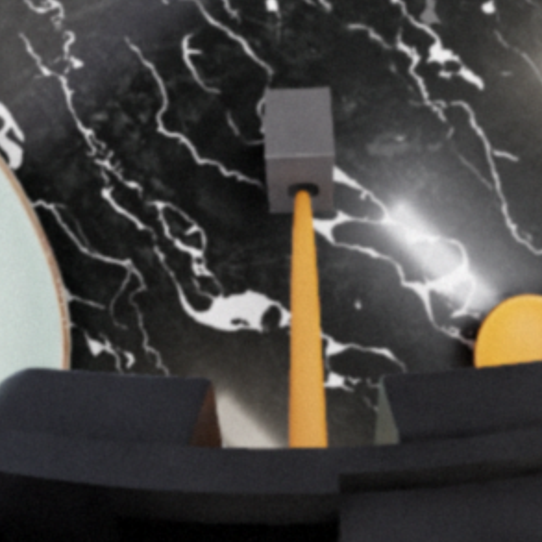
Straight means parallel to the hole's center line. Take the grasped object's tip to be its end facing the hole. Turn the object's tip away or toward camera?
away
